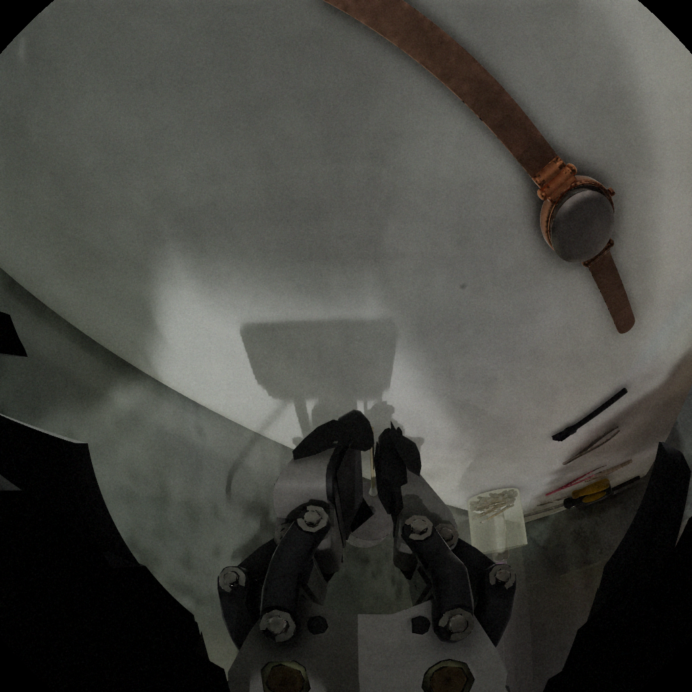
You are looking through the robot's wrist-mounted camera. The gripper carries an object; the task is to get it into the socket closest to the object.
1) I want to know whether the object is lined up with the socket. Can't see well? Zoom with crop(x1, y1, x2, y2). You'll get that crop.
crop(340, 450, 440, 550)
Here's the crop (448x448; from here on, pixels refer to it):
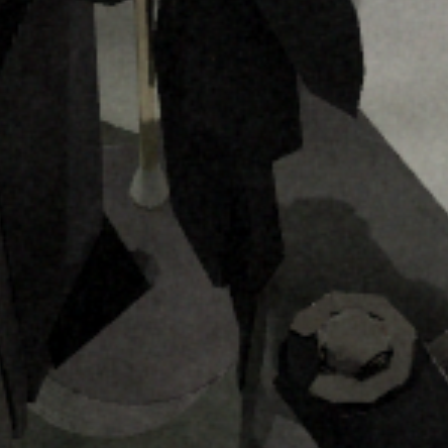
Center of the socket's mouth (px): [135, 271]
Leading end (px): [150, 206]
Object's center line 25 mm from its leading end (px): [147, 120]
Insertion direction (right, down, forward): [-0.02, 0.67, 0.74]
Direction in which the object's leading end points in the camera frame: [0.08, 0.79, 0.61]

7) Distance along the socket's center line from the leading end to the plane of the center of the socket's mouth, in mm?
Unclear from nearly end-on: about 10 to 31 mm. A look from the side would help.
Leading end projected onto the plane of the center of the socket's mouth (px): [137, 239]
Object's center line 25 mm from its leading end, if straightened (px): [172, 152]

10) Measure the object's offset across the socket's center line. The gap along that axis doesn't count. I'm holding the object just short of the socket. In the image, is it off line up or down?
up

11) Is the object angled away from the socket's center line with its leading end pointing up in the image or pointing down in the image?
Down

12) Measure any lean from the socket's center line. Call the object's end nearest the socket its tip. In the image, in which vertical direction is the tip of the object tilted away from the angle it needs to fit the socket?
Down

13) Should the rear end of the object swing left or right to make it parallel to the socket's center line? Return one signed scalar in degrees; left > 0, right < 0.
-6

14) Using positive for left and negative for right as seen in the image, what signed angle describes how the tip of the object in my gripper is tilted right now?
-6°
